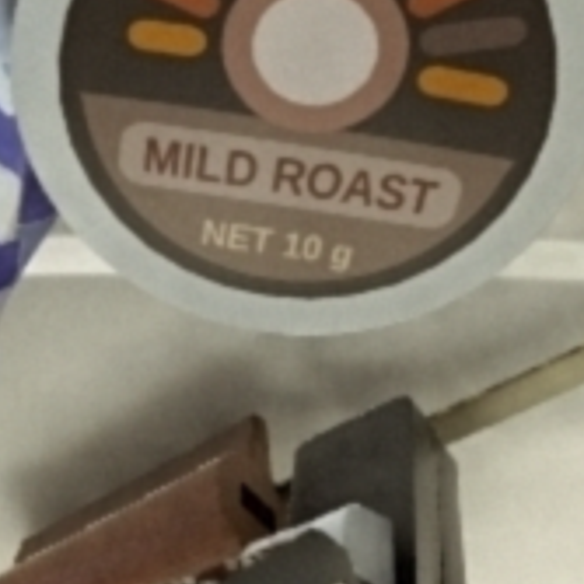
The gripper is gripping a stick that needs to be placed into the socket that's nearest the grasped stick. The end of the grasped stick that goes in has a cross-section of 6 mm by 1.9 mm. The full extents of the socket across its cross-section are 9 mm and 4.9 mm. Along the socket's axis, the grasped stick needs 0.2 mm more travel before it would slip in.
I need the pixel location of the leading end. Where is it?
(282, 498)

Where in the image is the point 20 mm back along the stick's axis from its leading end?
(387, 450)

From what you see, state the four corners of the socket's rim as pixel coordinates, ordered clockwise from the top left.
(241, 480), (275, 513), (275, 536), (239, 503)

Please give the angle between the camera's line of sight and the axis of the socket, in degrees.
62.3

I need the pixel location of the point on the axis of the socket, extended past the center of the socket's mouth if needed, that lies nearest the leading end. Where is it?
(259, 508)

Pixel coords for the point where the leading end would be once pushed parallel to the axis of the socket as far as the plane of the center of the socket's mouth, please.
(281, 499)

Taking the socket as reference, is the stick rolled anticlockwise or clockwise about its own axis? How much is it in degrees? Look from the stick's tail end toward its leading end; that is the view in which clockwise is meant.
Hard to tell from this view: probably between 49.0° clockwise and 4.0° clockwise. A closer look or another angle would help.

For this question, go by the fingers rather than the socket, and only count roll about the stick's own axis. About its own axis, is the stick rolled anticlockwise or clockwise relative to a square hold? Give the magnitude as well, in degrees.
Unclear from this view: probably between 40.0° clockwise and 5.0° anticlockwise. I'd look again from closer, or from another side.

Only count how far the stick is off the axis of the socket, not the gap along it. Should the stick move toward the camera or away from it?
toward
